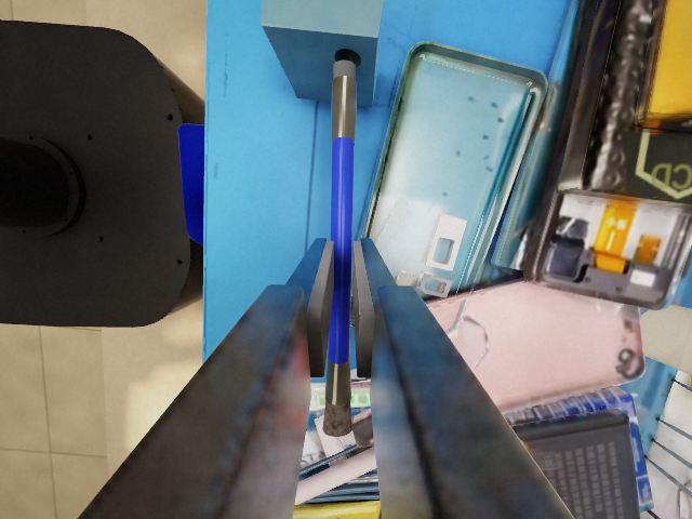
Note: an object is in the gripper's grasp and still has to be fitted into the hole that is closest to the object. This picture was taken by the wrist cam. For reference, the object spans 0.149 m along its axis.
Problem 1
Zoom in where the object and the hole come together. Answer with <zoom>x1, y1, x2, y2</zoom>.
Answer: <zoom>240, 0, 410, 170</zoom>
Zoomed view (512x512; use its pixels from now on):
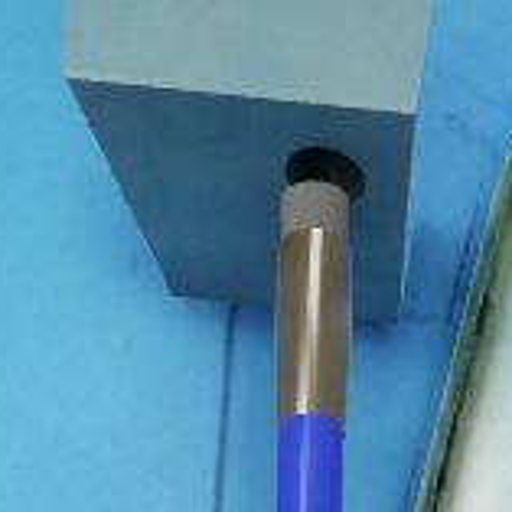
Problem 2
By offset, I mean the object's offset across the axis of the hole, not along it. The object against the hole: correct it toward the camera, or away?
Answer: away
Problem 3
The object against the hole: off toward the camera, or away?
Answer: toward the camera
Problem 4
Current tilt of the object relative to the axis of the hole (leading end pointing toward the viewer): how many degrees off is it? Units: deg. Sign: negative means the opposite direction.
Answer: -3
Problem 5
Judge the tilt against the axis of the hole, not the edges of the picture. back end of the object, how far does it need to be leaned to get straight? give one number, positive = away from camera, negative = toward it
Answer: +3°
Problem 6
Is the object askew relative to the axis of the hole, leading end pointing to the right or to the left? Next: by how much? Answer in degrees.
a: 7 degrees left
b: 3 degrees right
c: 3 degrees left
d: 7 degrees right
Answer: a
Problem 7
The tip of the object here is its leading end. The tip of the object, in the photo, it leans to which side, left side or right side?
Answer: left
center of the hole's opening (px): (325, 178)
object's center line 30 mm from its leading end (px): (310, 452)
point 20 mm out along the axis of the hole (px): (303, 339)
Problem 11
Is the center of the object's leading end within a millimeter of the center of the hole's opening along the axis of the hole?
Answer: no
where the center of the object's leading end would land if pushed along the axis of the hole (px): (324, 136)
